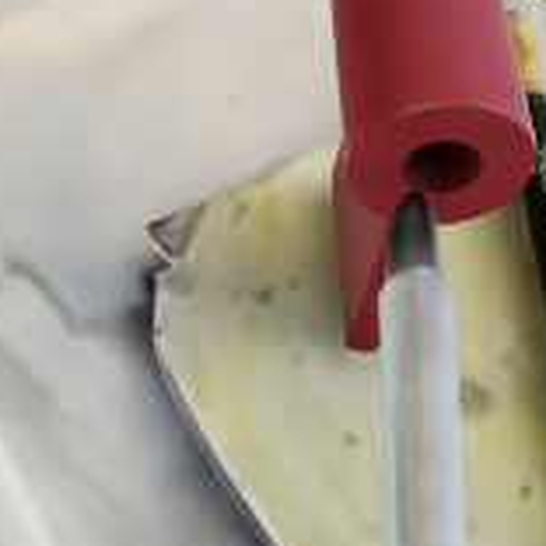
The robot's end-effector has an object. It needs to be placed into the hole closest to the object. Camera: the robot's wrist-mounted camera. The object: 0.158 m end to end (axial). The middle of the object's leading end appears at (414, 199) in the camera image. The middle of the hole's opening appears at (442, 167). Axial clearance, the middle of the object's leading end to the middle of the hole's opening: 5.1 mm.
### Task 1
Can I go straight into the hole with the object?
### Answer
Not yet. Tilt the object's back end 4° right and 18° to the far side, pivoting on its leading end. Shift the object 4.7 mm right. Then slide it straight in.
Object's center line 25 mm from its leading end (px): (415, 311)
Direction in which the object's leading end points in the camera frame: [0.02, -0.41, 0.91]
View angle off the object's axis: 36°
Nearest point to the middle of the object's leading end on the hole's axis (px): (446, 195)
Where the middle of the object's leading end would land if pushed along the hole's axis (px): (411, 171)
